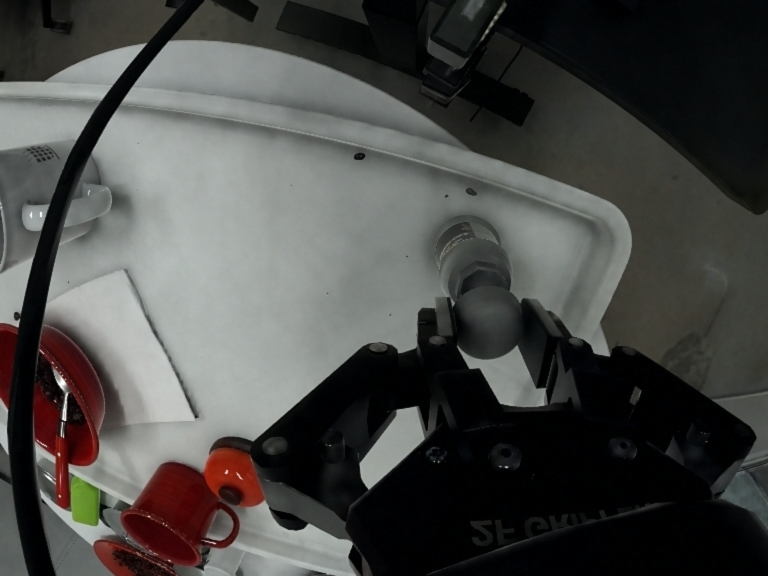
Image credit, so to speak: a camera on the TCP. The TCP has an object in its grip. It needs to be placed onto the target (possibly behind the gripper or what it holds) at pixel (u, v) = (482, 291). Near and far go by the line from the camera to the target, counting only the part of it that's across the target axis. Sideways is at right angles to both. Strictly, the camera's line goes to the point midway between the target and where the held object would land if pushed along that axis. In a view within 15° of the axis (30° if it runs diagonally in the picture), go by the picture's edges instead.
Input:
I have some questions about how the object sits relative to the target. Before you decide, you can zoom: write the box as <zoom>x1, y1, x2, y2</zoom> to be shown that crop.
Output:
<zoom>400, 220, 540, 360</zoom>
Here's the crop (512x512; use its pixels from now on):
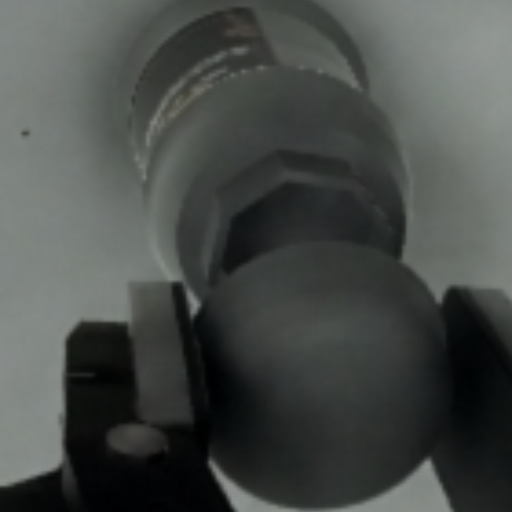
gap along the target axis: 21.6 mm
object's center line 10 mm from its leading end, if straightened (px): (329, 401)
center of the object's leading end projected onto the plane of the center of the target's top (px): (288, 284)

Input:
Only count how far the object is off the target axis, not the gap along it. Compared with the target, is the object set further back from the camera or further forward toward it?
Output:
Further back

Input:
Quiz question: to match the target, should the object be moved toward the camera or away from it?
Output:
Toward it
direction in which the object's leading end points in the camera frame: [0.07, -0.48, 0.88]
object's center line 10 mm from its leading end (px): (328, 410)
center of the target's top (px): (302, 260)
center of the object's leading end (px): (315, 360)

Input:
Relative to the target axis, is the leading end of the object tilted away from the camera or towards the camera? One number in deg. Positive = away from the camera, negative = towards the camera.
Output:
-5.8

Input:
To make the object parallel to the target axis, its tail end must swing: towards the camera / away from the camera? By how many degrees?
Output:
towards, 5.8°
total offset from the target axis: 3.7 mm
